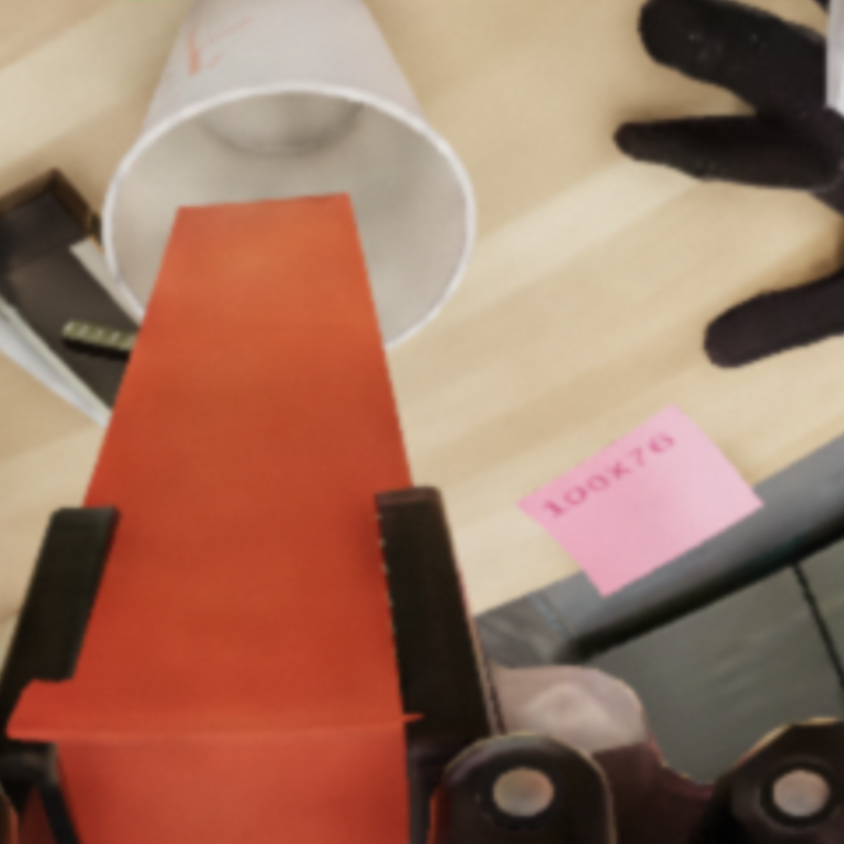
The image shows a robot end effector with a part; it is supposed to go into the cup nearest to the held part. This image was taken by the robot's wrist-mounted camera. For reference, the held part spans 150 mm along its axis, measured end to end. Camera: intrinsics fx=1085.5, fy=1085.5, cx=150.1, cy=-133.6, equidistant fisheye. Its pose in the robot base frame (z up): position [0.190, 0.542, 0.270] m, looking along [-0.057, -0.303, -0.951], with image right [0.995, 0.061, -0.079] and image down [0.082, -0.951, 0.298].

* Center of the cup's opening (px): (289, 245)
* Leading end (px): (270, 282)
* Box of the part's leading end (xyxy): [176, 190, 360, 366]
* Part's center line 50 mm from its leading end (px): (267, 389)
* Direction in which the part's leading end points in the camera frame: [0.11, 0.01, 0.99]
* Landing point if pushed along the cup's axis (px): (269, 265)
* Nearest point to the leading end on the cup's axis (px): (290, 262)
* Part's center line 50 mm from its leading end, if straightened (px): (272, 460)
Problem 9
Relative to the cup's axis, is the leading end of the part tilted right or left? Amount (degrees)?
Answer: Right, 0.6°
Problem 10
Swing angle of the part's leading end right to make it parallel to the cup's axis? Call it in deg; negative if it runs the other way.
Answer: -0.6
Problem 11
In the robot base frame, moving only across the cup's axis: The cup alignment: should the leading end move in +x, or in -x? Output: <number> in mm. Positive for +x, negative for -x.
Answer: +3.4
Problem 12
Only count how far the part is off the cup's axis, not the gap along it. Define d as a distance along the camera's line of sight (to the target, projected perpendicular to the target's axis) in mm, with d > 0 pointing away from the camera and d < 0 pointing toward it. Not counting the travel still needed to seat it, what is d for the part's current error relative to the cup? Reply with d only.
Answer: 5.2
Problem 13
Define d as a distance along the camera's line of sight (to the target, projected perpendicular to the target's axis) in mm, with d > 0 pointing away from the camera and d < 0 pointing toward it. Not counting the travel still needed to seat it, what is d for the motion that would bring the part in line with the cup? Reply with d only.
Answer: -5.2
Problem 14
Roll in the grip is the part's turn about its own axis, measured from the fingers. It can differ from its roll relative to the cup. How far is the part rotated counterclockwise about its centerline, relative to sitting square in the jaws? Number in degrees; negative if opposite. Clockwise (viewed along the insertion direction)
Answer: -1.1
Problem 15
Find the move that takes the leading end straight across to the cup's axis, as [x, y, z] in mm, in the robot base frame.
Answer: [3.4, 5.8, 0.0]
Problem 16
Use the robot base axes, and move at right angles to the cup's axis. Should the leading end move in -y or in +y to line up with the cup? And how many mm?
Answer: +y, 5.8 mm
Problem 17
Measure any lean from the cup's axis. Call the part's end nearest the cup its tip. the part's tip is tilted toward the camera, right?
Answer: no
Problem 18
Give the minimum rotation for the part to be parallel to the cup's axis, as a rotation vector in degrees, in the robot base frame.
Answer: [18, 3, 0]
